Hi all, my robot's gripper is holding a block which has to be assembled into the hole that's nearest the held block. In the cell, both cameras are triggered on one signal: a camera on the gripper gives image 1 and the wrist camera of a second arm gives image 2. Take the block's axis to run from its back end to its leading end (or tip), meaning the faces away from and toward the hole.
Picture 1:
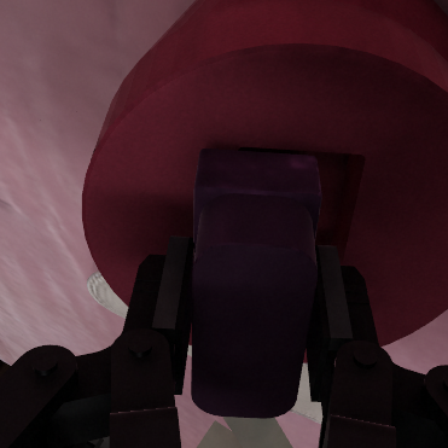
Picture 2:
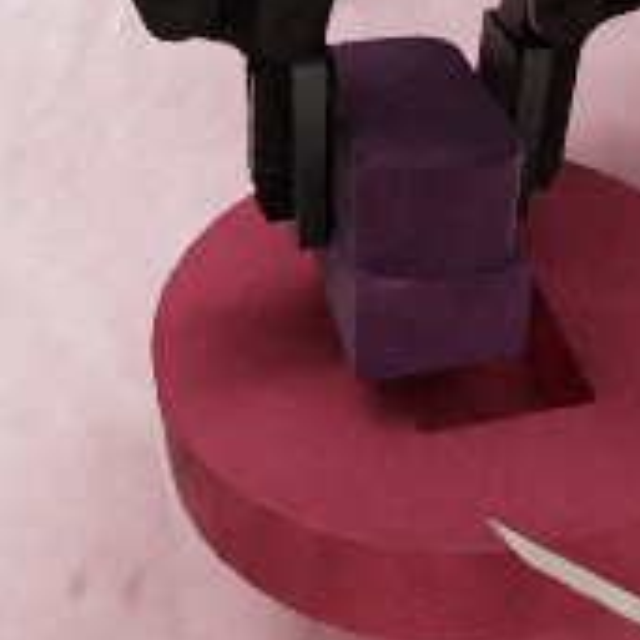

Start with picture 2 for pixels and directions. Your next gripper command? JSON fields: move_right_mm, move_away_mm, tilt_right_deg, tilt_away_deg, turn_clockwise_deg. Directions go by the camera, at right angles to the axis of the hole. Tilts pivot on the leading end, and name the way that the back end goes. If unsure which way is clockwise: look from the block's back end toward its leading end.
{"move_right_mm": 12.4, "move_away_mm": 0.4, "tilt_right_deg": 2, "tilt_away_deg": -6, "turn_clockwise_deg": 0}
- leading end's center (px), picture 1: [251, 246]
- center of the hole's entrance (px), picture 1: [289, 241]
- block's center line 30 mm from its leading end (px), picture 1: [249, 316]
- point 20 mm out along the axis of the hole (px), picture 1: [291, 288]
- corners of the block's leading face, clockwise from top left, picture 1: [199, 147], [318, 155], [292, 326], [196, 320]
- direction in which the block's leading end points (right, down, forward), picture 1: [0.00, -0.62, 0.78]
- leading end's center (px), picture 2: [402, 276]
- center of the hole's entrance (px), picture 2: [462, 305]
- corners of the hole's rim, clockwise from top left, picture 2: [346, 223], [499, 203], [598, 402], [419, 435]
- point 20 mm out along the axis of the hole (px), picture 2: [471, 225]
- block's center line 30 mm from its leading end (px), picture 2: [409, 139]
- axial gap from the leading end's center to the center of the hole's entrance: 7 mm
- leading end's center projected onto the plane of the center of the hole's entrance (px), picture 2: [401, 304]
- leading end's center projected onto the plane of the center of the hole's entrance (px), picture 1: [251, 230]
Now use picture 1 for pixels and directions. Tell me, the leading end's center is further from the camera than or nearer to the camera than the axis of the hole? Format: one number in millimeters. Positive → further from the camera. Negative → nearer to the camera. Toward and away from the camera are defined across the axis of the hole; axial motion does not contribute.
-4
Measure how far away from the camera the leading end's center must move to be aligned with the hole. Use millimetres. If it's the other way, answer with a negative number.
4
